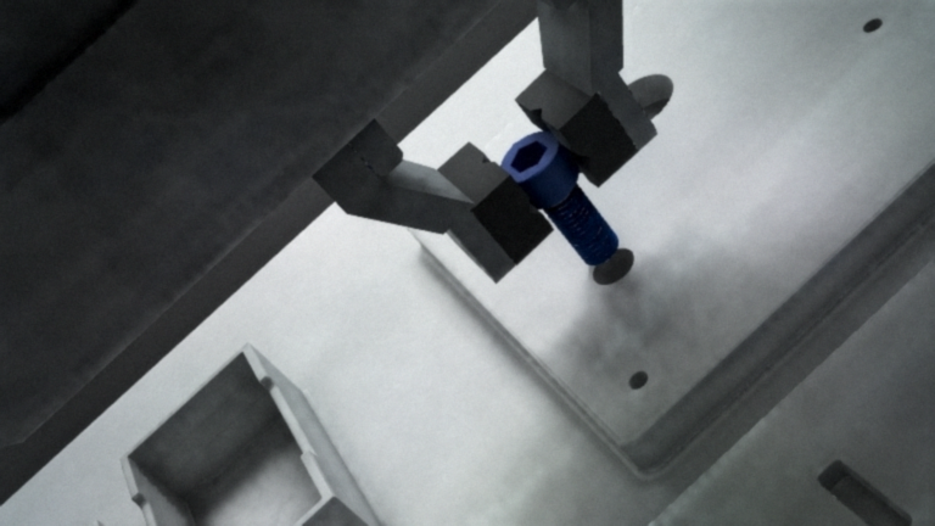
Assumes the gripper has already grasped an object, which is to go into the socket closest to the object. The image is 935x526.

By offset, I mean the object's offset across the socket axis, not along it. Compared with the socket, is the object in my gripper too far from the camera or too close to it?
It's too far from the camera.
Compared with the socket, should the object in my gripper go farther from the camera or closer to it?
It should go closer to the camera.
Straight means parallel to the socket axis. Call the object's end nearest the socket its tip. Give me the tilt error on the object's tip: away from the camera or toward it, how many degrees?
Away from the camera, 4°
